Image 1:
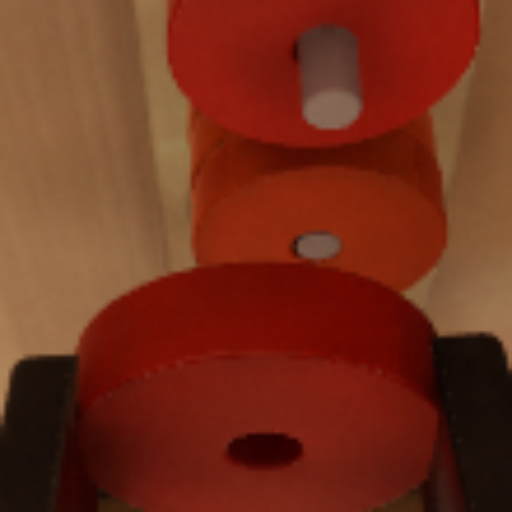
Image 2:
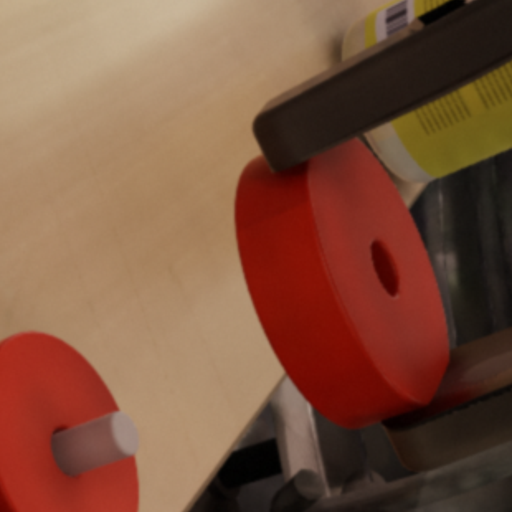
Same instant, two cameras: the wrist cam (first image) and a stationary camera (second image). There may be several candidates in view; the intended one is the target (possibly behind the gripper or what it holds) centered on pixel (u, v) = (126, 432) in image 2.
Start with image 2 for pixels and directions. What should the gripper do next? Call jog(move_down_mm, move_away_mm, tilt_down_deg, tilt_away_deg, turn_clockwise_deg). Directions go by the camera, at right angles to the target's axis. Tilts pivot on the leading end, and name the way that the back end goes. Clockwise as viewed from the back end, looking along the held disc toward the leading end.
jog(9.2, 1.8, 0, -1, 0)
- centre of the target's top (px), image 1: (332, 112)
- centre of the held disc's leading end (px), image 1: (255, 363)
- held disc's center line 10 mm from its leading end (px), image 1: (257, 450)
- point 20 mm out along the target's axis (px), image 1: (341, 253)
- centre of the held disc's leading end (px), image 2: (309, 292)
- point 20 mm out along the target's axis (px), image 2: (247, 390)
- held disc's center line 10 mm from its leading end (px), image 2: (382, 263)
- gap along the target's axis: 34 mm
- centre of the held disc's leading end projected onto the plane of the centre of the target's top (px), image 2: (97, 374)
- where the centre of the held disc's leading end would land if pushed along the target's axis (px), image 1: (250, 113)
